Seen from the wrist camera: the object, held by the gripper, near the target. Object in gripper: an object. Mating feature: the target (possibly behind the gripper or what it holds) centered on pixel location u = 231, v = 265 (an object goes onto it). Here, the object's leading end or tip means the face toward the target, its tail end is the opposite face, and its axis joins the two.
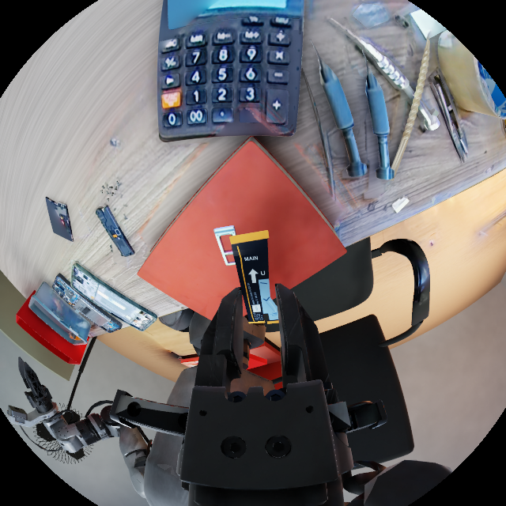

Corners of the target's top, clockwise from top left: [250, 138], [350, 251], [224, 327], [135, 275]

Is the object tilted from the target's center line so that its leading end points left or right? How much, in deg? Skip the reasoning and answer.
Left, 1°
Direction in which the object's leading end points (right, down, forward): [0.00, -0.69, 0.73]

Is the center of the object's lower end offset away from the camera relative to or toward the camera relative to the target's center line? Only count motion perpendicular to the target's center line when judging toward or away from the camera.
Toward
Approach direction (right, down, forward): [0.01, -0.62, 0.79]
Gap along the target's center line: 40.9 mm
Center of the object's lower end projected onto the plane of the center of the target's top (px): [256, 251]
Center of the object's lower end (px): [256, 291]
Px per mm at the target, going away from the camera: 0.9

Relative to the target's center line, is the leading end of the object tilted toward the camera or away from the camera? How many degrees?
Toward, 5°
